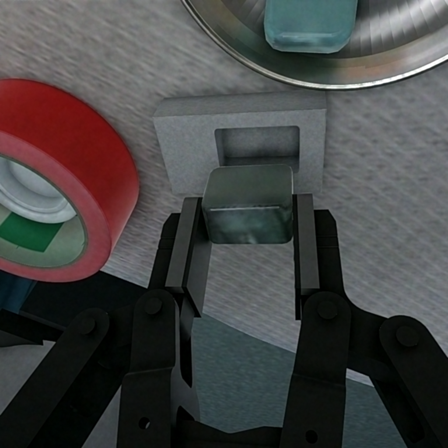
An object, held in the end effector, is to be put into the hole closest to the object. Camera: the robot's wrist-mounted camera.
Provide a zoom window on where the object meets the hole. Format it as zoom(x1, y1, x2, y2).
zoom(150, 50, 350, 250)
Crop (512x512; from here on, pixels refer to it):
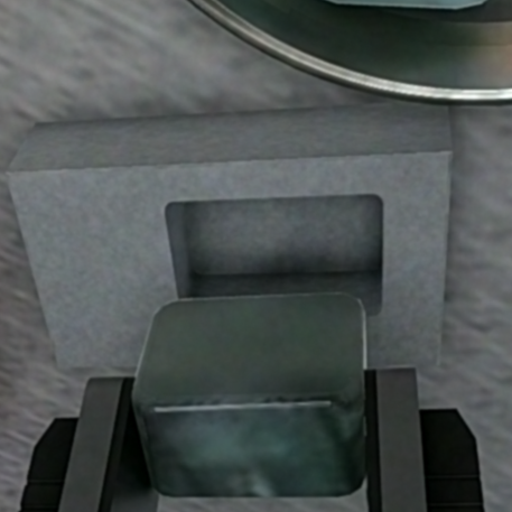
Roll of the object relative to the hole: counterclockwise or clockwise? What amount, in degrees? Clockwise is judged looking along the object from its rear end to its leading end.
counterclockwise, 1°
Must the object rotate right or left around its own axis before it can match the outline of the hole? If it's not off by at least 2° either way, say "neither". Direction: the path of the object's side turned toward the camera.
neither
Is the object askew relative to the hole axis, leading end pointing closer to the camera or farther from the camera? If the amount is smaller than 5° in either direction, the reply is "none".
none
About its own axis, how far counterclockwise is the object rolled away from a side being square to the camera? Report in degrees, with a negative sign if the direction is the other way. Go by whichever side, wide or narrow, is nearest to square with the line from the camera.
12
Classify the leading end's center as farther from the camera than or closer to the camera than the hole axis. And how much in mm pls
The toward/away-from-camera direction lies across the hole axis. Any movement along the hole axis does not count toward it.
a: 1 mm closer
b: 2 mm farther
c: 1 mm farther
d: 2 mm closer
d
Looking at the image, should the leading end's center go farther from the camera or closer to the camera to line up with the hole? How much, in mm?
farther, 2 mm
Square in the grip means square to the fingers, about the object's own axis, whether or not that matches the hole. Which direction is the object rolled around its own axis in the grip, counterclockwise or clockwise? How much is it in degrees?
counterclockwise, 1°
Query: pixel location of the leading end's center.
(263, 342)
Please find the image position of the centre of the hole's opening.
(275, 260)
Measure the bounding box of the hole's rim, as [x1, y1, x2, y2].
[162, 193, 383, 319]
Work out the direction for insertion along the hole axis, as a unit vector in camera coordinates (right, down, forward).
[0.15, -0.68, 0.72]
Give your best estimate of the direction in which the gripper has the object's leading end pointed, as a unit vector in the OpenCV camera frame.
[0.14, -0.67, 0.73]
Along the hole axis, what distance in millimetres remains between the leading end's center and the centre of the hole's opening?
27 mm
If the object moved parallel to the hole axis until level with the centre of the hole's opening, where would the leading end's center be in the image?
(278, 250)
